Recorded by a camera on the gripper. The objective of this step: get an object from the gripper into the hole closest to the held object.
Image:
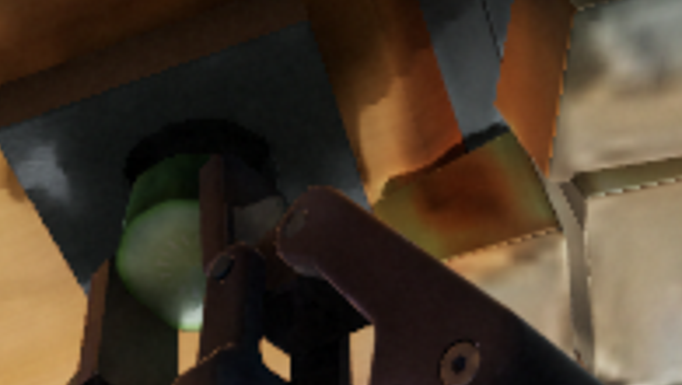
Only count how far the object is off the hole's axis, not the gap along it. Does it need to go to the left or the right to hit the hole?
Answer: right

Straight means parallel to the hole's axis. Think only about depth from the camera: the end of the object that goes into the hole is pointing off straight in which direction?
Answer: Away from the camera

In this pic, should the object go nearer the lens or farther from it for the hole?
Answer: Nearer

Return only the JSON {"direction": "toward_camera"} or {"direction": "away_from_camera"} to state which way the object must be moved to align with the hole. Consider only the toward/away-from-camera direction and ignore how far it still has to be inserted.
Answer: {"direction": "toward_camera"}

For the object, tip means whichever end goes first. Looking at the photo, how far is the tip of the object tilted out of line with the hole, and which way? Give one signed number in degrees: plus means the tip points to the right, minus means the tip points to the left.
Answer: 8°

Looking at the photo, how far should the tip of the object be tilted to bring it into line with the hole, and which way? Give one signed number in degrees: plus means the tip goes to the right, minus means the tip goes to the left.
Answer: -8°

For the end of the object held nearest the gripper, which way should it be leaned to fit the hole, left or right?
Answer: right
